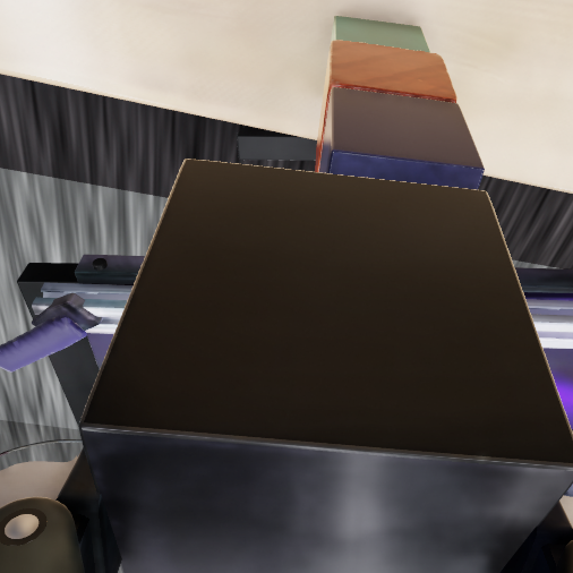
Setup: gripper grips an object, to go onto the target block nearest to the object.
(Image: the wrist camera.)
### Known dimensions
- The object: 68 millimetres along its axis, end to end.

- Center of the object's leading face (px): (321, 287)
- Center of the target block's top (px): (392, 225)
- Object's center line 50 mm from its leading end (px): (317, 463)
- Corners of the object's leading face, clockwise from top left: (183, 156), (488, 189), (419, 381), (194, 362)
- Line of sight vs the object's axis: 41 degrees
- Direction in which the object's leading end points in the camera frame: [0.02, -0.68, 0.73]
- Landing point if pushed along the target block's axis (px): (323, 181)

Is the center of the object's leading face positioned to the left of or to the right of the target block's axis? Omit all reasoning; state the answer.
Left

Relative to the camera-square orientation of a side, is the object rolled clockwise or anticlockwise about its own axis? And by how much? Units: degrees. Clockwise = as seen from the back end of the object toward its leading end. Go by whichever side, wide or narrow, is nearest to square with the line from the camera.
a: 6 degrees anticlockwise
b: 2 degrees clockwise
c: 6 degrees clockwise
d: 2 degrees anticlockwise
c

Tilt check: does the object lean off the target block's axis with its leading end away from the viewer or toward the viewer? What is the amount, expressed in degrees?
Toward, 1 degree

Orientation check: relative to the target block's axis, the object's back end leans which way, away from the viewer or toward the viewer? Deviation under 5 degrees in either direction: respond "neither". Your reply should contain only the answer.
neither

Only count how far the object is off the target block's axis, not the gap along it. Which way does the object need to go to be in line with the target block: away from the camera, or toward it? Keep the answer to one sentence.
It needs to go away from the camera.
